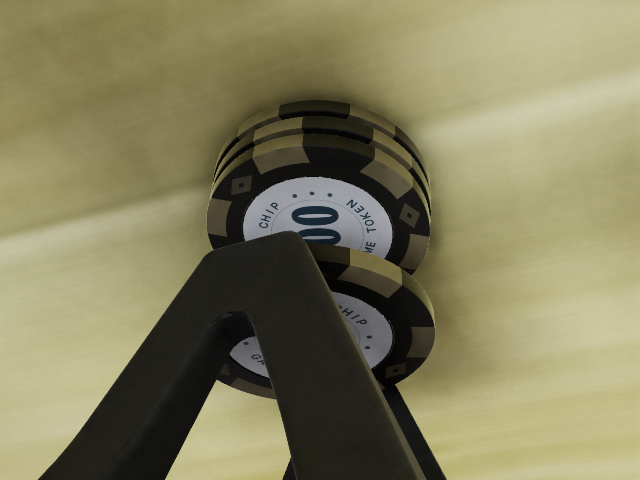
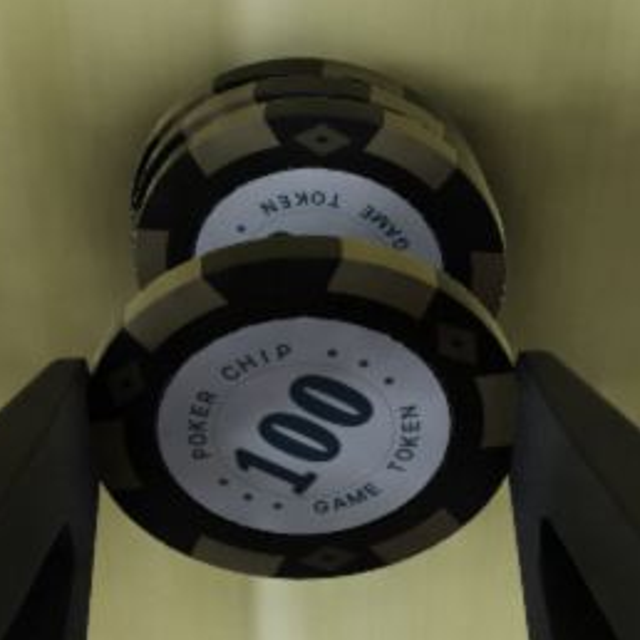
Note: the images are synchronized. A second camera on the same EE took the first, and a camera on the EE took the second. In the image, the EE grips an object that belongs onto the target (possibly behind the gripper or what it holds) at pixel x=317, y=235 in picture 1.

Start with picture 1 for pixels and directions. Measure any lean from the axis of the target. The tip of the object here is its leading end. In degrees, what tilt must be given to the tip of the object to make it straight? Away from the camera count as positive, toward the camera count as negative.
+5°
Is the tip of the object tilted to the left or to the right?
The tip is tilted to the left.
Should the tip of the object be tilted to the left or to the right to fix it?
The tip should be tilted to the right.
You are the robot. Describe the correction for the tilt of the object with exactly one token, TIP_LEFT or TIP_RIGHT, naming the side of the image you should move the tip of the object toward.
TIP_RIGHT
